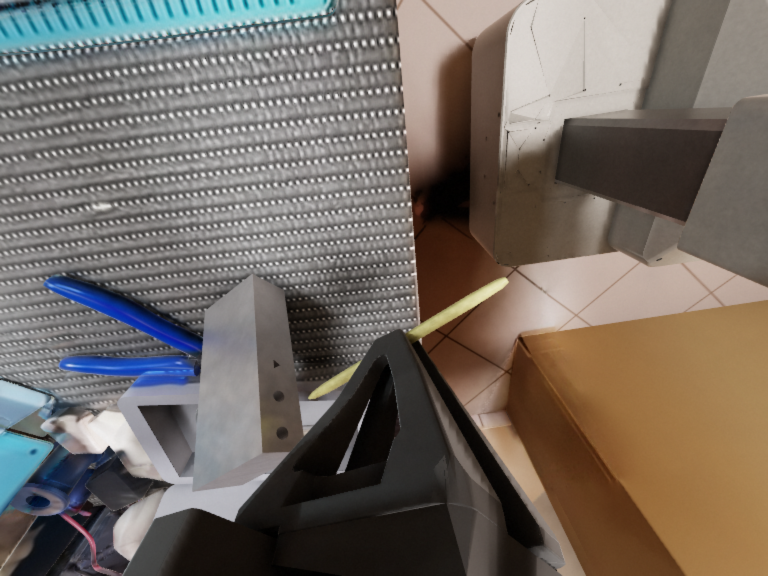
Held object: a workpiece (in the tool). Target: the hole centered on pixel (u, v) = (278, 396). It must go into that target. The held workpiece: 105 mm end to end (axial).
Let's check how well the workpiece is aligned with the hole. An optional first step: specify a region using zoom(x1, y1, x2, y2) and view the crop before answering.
zoom(240, 350, 370, 480)
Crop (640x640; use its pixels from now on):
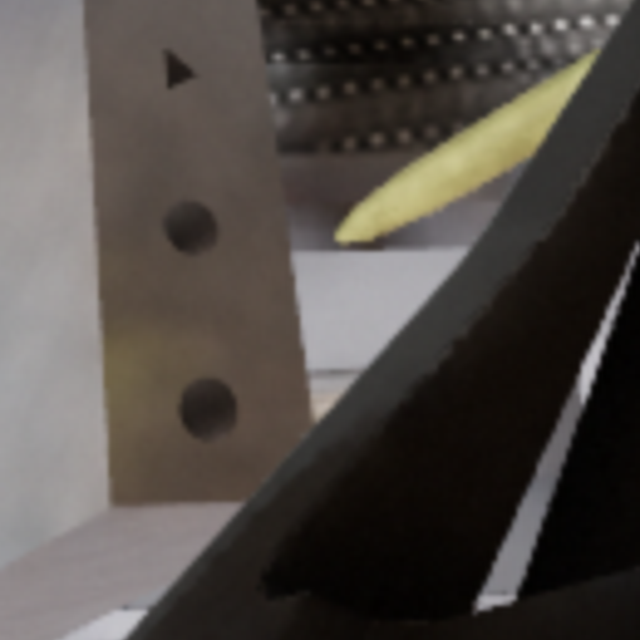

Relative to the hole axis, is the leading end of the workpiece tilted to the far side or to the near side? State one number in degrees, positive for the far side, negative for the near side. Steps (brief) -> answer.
If it were straight, the workpiece would be seen about 53° from end-on
It's seen about 53° from end-on
Its tail end leans 53 - 53 = 0°
So: 0

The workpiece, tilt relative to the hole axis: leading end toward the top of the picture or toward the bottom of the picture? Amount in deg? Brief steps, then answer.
Leading end at (340, 237)
20 mm back along its center line: (497, 143)
If it were straight, that would be at (497, 145)
The difference has a component of 2.1 px toward the top of the picture
At about 10.76 px/mm, that's 2.1 / 10.76 = 0.2 mm
Its tail end leans asin(0.2 / 20) = 1° that way, so its leading end points toward the bottom of the picture
So: 1° down

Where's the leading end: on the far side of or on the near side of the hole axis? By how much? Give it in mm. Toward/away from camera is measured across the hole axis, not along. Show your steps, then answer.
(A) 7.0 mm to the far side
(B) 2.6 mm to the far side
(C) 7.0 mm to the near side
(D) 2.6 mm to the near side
Leading end at (340, 237), hole at (191, 227)
Gap along the axis ≈ 12.9 mm
Pushed straight in, it lands at (245, 292)
Its miss has a component of 19.3 px to the far side
Scale that way ≈ 7.3 px/mm
Offset = 19.3 / 7.3 = 2.6 mm
So: B
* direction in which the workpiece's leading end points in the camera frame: [-0.80, 0.54, 0.25]
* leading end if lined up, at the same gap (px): (286, 169)
